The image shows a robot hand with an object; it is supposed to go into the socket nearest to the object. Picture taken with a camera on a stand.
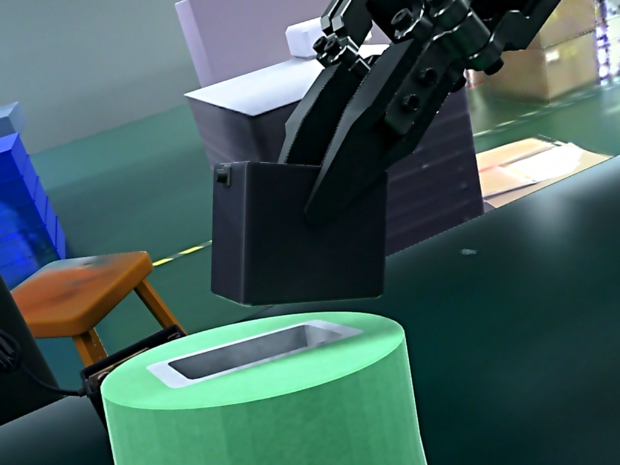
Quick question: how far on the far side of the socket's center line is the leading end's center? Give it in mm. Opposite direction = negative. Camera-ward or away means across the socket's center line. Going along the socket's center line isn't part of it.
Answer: -5.9

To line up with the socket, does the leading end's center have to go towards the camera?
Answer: no

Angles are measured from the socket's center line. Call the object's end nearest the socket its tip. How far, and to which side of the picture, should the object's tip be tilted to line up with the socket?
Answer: 11° to the right

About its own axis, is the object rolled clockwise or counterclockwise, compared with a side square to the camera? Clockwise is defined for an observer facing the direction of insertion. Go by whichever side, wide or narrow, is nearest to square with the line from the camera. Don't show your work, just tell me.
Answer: counterclockwise

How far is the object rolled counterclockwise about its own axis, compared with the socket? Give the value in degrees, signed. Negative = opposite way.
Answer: +3

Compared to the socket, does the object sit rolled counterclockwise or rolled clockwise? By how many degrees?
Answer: counterclockwise, 3°

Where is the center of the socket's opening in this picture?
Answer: x=255, y=348

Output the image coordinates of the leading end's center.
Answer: x=298, y=296

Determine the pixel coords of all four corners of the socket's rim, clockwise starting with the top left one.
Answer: x=165, y=363, x=305, y=324, x=345, y=334, x=190, y=381

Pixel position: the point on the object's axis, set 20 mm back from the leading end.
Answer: x=300, y=232

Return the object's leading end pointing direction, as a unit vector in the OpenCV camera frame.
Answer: [-0.03, 1.00, 0.05]

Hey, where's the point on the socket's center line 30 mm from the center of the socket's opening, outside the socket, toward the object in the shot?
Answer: x=239, y=257

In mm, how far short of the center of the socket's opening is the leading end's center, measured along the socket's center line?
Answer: 15.4 mm

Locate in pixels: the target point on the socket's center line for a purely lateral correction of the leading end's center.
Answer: x=247, y=302

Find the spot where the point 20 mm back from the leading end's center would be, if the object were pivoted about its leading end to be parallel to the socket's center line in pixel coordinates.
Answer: x=287, y=233
